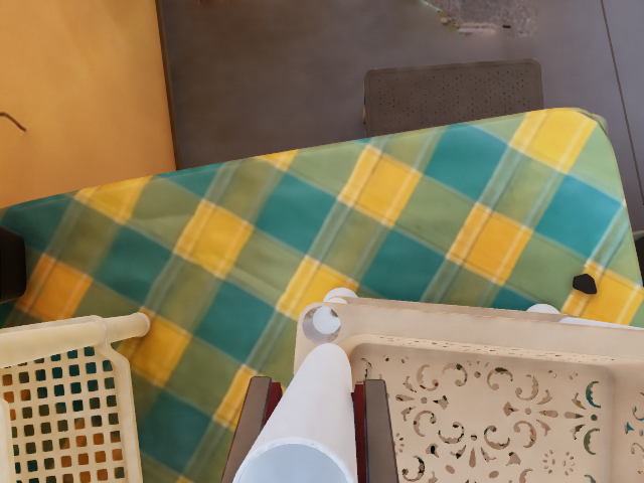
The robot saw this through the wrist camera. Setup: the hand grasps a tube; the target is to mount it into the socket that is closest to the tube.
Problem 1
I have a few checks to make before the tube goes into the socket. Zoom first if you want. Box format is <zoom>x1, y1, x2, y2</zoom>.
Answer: <zoom>230, 260, 420, 450</zoom>
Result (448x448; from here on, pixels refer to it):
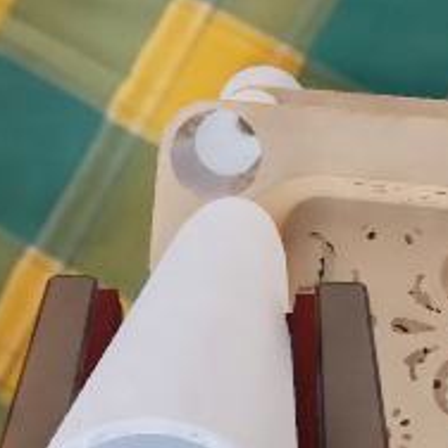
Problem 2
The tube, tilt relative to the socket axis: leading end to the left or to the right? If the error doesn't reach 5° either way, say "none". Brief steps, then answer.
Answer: Leading end at (232, 244)
50 mm back along its center line: (215, 313)
If it were straight, that would be at (205, 313)
The difference has a component of 10.0 px to the right
At about 8.53 px/mm, that's 10.0 / 8.53 = 1.2 mm
Its tail end leans asin(1.2 / 50) = 1° that way, so its leading end points to the left
Answer: none
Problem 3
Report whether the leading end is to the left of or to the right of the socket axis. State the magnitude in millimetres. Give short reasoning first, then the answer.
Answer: Leading end at (232, 244), socket at (215, 155)
Gap along the axis ≈ 21.9 mm
Pushed straight in, it lands at (239, 225)
Its miss has a component of 24.5 px to the right
Scale that way ≈ 5.62 px/mm
Offset = 24.5 / 5.62 = 4.4 mm
Answer: Right, 4.4 mm
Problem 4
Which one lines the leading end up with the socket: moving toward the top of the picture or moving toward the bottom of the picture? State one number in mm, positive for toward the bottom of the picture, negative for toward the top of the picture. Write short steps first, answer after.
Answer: Leading end at (232, 244), socket at (215, 155)
Gap along the axis ≈ 21.9 mm
Pushed straight in, it lands at (239, 225)
Its miss has a component of 69.2 px toward the bottom of the picture
Scale that way ≈ 5.67 px/mm
Offset = 69.2 / 5.67 = 12.2 mm
Answer: -12.2
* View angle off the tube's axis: 9°
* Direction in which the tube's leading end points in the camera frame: [0.05, 0.08, 1.00]
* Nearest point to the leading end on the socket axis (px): (204, 167)
